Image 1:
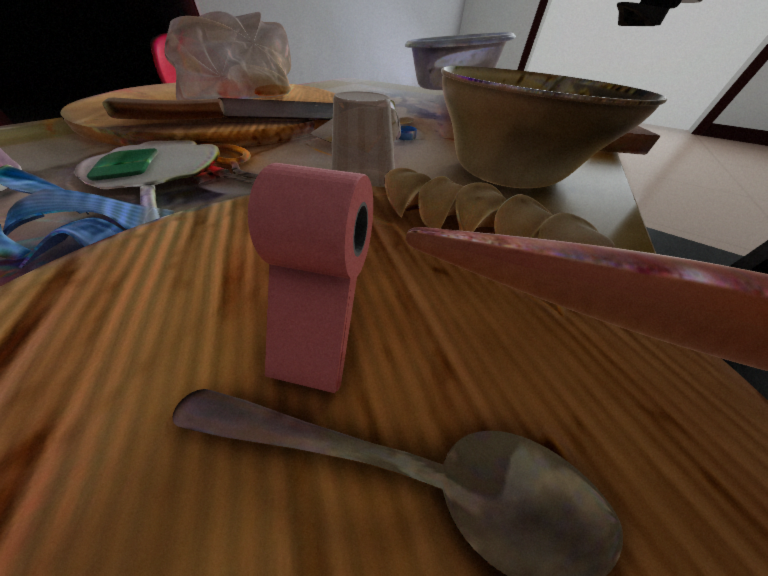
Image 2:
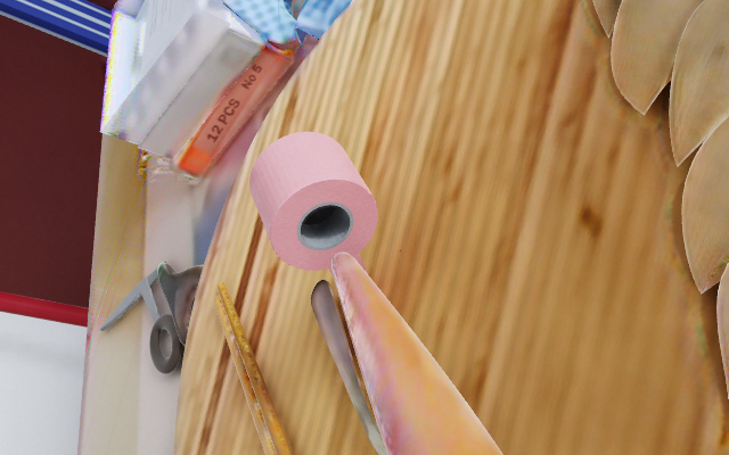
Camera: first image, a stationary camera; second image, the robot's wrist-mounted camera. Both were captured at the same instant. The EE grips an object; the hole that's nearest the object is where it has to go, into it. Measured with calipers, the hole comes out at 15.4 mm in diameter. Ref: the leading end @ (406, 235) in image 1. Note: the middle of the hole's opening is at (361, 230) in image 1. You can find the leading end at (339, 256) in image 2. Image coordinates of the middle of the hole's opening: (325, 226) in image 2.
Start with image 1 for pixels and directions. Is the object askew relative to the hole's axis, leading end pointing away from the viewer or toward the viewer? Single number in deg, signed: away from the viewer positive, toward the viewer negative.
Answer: 0

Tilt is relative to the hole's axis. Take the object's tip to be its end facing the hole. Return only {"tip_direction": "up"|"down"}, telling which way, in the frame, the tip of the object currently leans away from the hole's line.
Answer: {"tip_direction": "up"}

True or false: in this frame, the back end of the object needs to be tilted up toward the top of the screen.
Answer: True

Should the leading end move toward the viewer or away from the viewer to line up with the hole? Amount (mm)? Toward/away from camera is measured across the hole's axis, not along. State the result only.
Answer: Away, 0.3 mm

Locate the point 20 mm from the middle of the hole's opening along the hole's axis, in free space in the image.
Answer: (421, 239)

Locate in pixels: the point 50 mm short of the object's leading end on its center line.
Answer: (567, 274)

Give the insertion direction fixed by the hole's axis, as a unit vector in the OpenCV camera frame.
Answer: [-0.98, -0.18, 0.12]

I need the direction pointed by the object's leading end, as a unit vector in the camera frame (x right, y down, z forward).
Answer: [-0.96, -0.26, 0.10]

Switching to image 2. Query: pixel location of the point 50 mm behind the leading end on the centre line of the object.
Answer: (409, 394)

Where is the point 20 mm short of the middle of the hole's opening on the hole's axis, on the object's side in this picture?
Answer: (346, 267)

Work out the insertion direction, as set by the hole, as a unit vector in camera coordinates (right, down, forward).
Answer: [-0.33, -0.57, 0.75]

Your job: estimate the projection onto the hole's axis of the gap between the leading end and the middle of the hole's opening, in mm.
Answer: 15.1 mm

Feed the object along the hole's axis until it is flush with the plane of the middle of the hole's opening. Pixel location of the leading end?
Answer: (323, 226)

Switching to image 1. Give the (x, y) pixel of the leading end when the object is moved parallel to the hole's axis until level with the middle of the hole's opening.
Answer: (361, 228)

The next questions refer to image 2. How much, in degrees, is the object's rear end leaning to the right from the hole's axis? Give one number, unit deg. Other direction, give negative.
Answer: 0

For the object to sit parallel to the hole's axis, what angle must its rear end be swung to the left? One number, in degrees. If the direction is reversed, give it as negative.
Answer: 0
